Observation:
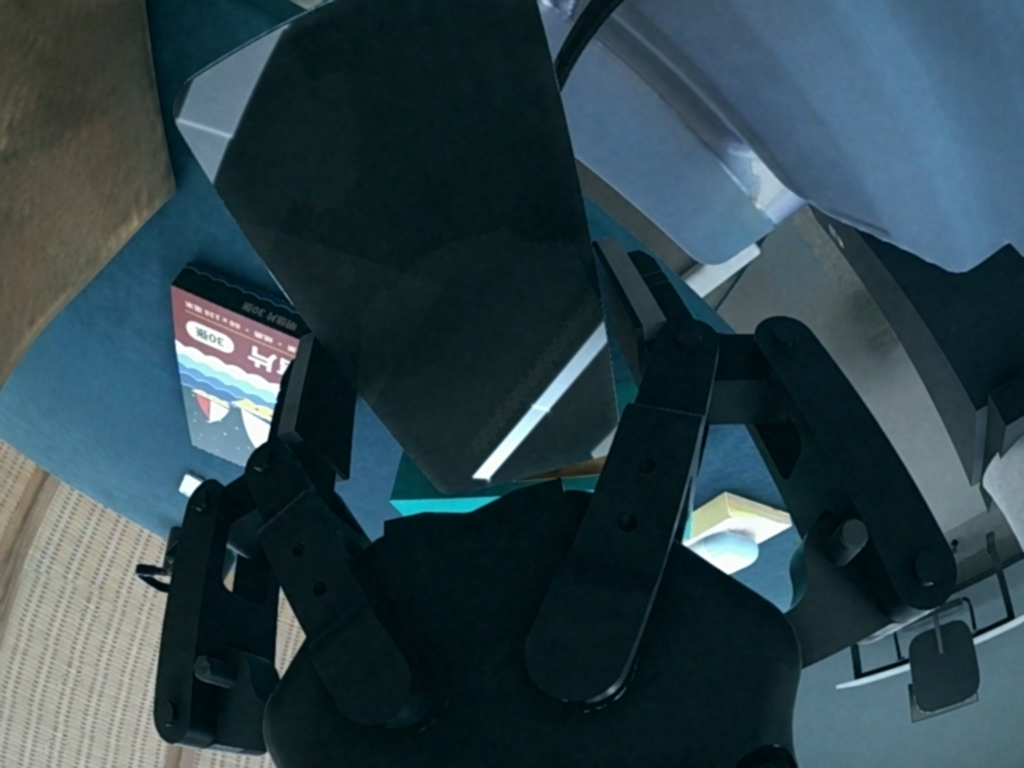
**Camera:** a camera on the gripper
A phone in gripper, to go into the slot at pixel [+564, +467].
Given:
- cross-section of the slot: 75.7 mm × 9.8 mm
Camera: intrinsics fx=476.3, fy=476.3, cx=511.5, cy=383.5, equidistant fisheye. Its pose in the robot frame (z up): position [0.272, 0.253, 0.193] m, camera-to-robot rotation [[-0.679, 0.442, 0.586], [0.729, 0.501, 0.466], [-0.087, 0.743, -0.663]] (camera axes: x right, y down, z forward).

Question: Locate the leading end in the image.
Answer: (531, 468)
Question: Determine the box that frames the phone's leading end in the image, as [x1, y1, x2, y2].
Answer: [450, 439, 613, 496]
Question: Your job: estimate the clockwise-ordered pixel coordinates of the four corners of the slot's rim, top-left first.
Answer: (478, 464), (656, 447), (658, 468), (475, 483)
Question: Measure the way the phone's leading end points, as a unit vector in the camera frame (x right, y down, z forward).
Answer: [0.25, 0.62, 0.75]
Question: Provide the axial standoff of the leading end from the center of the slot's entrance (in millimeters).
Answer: 9 mm
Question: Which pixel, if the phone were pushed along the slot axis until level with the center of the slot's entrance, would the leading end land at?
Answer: (536, 479)
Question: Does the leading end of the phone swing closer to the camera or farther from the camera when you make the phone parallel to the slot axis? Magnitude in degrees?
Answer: closer, 3.9°
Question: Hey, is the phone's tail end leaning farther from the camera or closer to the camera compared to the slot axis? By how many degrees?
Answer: closer, 3.9°
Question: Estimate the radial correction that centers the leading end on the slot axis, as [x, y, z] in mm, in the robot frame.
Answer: [-9.8, 5.8, -4.8]
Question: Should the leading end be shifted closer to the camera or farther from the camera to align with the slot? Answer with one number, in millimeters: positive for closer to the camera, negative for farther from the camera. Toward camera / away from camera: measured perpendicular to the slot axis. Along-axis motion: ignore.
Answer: 0
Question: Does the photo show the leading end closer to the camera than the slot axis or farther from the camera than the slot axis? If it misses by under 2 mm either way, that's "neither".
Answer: neither
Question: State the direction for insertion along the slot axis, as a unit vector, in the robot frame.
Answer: [0.51, 0.86, 0.00]
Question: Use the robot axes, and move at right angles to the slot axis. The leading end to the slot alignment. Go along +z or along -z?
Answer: -z
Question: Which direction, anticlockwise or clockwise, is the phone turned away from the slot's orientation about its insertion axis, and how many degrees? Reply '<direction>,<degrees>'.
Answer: anticlockwise,13.4
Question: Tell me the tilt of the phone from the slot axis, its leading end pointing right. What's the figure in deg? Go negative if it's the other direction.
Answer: -0.6
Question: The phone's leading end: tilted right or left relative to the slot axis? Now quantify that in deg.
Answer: left, 0.6°
